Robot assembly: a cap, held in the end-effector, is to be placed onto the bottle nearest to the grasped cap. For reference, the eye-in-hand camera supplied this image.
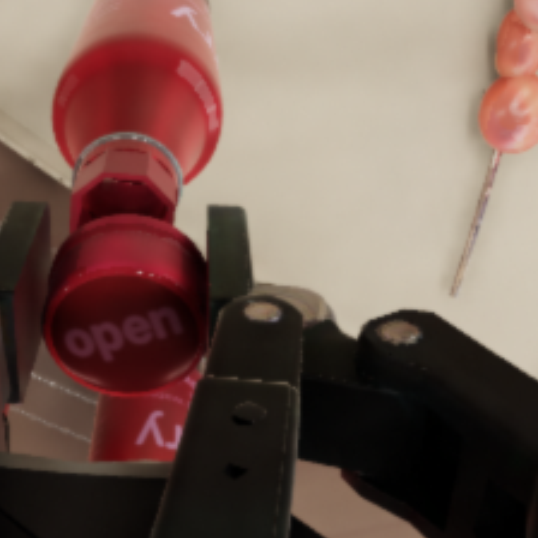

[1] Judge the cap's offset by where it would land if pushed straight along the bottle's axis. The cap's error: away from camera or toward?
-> Toward the camera.

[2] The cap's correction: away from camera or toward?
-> Away from the camera.

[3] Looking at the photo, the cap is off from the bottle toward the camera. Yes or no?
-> Yes

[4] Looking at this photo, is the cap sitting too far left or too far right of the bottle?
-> It's sitting too far right.
